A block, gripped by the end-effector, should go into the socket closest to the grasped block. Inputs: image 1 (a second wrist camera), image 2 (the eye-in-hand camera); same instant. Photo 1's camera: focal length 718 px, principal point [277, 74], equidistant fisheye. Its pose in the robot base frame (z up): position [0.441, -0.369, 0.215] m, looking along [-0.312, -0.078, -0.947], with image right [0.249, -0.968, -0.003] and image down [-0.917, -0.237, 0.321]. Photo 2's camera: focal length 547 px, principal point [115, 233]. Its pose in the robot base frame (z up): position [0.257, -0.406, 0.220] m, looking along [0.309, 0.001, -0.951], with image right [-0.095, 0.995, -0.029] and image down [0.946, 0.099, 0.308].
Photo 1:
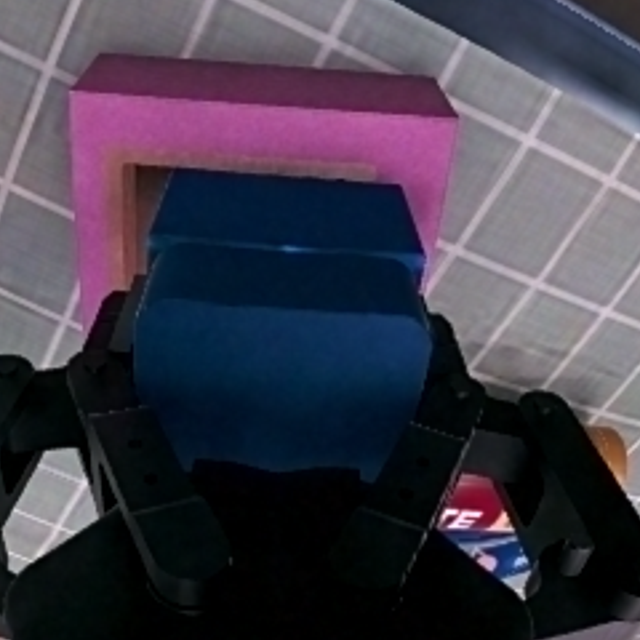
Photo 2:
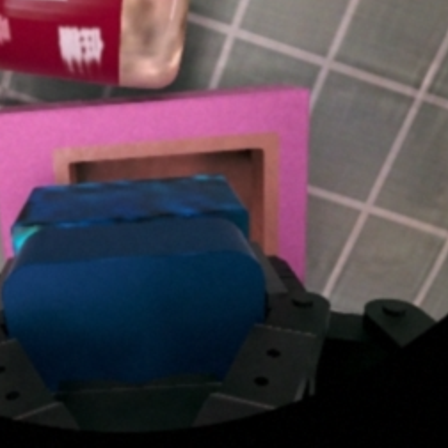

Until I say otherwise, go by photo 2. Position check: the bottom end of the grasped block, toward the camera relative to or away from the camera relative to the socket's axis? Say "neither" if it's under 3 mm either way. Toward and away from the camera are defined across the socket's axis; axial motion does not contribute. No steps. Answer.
Away
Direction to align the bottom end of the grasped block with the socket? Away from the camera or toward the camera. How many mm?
Toward, 3.9 mm
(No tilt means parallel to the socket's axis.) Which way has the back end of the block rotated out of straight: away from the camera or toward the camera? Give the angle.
Away from the camera, 3°
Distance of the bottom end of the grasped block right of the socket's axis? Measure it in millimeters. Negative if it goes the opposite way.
-13.5
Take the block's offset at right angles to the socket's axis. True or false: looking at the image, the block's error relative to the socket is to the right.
False
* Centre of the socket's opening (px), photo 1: [232, 270]
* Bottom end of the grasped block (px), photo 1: [278, 274]
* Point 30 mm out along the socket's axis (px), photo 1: [226, 333]
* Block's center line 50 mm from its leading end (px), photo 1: [276, 387]
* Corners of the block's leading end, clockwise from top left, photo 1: [172, 165], [403, 183], [371, 364], [168, 349]
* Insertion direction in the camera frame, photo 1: [0.00, -0.32, 0.95]
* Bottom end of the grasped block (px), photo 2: [133, 267]
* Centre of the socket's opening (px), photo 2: [170, 247]
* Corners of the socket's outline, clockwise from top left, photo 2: [67, 162], [264, 147], [263, 324], [86, 335]
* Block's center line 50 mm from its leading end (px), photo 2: [137, 346]
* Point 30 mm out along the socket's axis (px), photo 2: [176, 279]
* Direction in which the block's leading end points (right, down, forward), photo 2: [0.01, -0.35, 0.94]
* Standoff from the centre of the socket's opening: 6.9 mm
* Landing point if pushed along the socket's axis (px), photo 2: [133, 260]
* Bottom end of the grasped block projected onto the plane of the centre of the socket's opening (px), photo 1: [278, 261]
